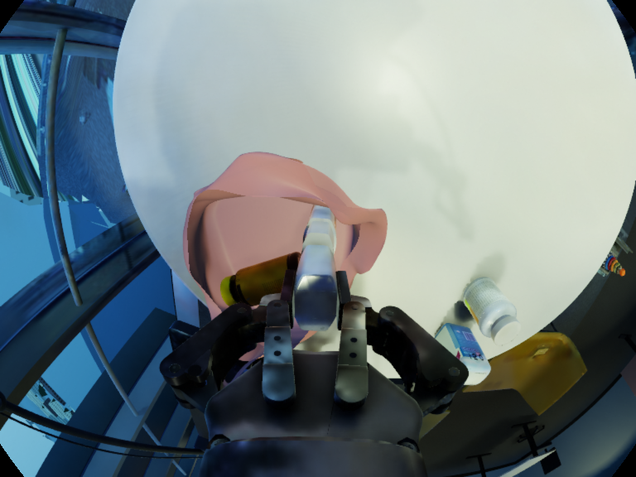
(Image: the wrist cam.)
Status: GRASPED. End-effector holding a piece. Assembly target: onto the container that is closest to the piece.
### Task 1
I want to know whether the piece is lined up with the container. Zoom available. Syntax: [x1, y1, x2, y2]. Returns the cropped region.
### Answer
[260, 190, 370, 300]
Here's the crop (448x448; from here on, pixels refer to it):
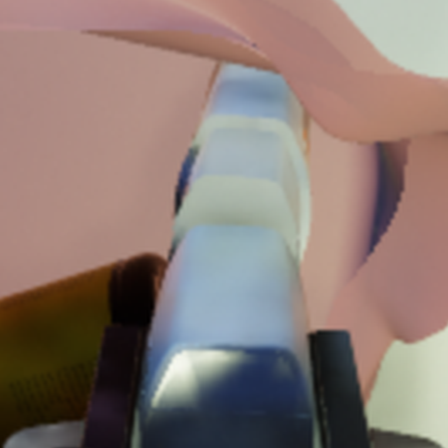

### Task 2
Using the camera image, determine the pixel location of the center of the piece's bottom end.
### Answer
(230, 333)

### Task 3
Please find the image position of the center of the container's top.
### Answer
(233, 273)

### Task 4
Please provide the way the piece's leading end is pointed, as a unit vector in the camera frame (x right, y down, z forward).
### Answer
[0.01, -0.37, 0.93]

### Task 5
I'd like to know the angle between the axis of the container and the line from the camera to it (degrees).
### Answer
28°

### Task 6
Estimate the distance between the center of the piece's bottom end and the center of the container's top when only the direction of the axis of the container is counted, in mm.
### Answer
4.4 mm

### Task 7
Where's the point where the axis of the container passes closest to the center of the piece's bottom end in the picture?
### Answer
(231, 284)

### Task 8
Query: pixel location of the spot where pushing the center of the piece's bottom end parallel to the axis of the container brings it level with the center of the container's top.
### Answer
(232, 321)

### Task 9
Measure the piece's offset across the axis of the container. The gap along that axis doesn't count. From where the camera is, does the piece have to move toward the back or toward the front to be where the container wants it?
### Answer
front

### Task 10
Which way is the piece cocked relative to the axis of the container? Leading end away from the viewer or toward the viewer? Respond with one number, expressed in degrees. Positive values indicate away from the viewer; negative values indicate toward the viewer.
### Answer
2
